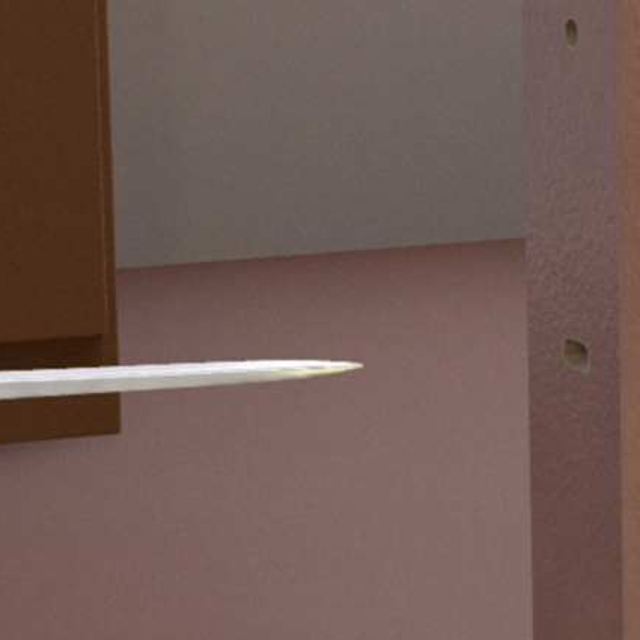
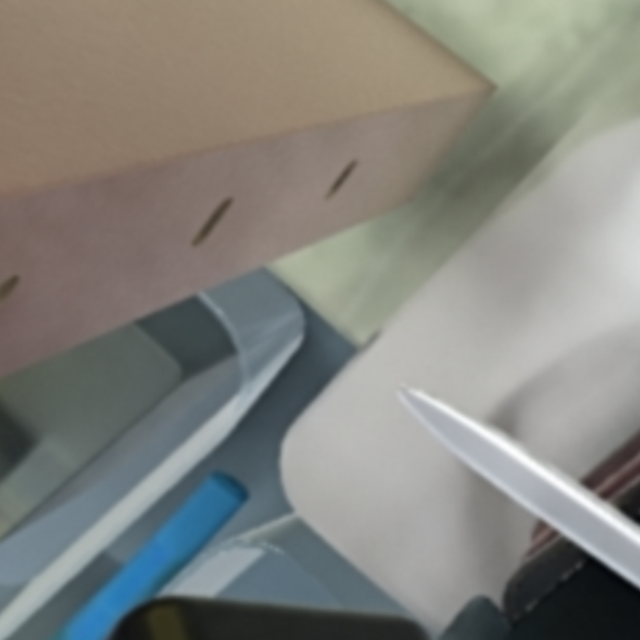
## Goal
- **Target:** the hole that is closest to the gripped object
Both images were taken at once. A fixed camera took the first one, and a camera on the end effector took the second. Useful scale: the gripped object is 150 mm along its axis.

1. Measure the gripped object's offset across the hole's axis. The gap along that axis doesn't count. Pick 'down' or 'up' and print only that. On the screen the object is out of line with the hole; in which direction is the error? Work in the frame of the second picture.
down
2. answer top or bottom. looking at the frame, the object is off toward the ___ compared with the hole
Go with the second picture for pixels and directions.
bottom
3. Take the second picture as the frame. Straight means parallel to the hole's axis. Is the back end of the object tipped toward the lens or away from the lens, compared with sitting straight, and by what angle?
Toward the lens, 4°
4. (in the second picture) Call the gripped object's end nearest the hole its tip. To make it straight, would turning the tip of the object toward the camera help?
Yes
